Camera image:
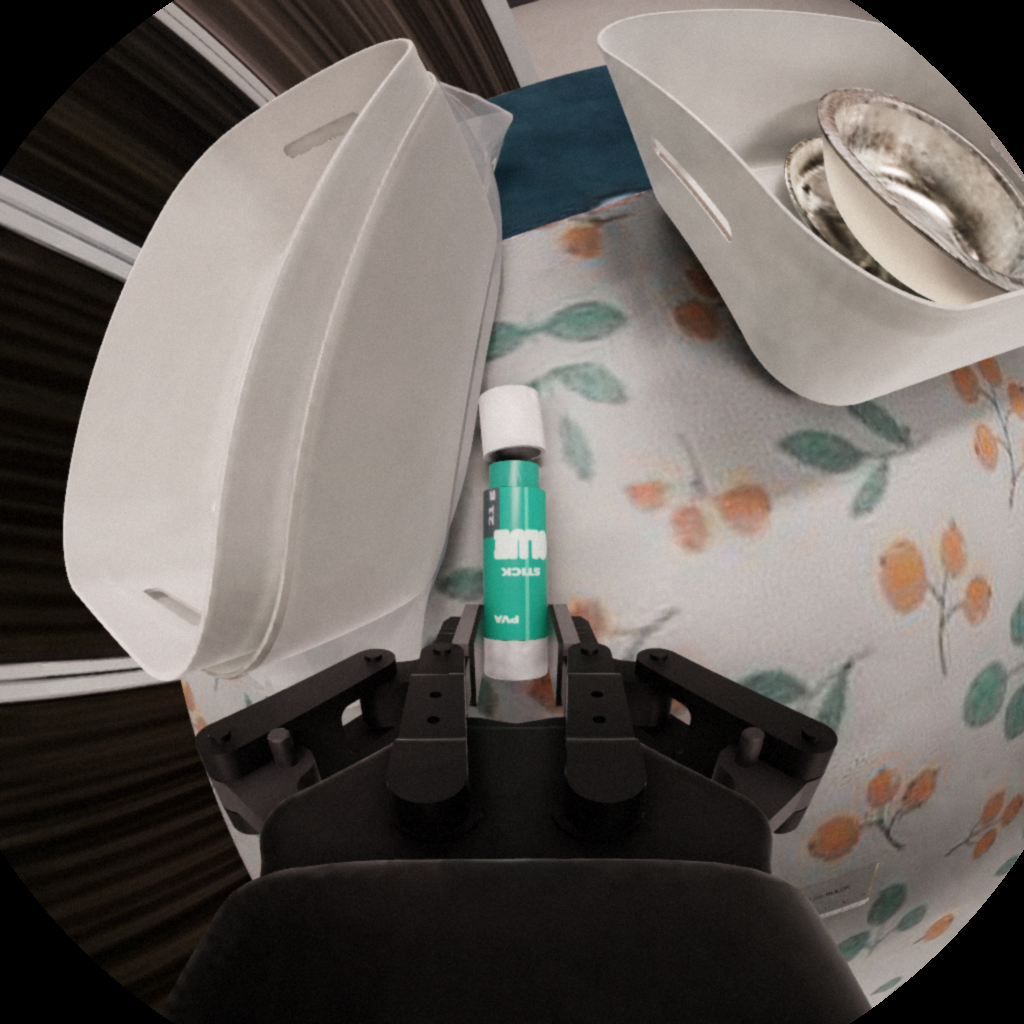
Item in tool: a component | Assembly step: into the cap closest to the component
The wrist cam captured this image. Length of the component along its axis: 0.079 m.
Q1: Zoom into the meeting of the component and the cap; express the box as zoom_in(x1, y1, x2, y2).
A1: zoom_in(370, 390, 640, 660)
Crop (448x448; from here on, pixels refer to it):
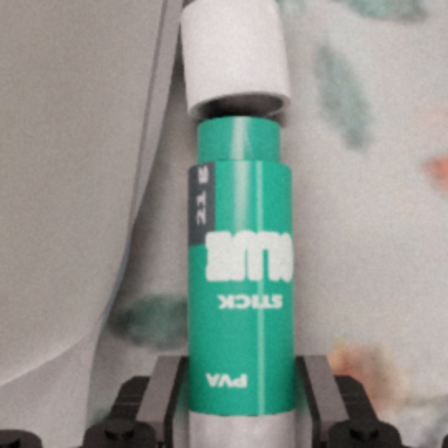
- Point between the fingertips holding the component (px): (241,407)
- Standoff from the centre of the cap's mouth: 4 mm

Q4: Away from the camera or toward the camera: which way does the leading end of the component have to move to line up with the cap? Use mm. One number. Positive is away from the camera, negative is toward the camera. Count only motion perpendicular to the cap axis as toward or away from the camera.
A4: -2
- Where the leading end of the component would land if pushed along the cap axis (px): (237,110)
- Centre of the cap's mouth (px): (240,108)
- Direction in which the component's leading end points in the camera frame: [-0.01, -0.99, 0.15]
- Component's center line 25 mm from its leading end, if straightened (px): (250,233)
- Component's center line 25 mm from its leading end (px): (240,233)
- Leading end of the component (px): (239,127)
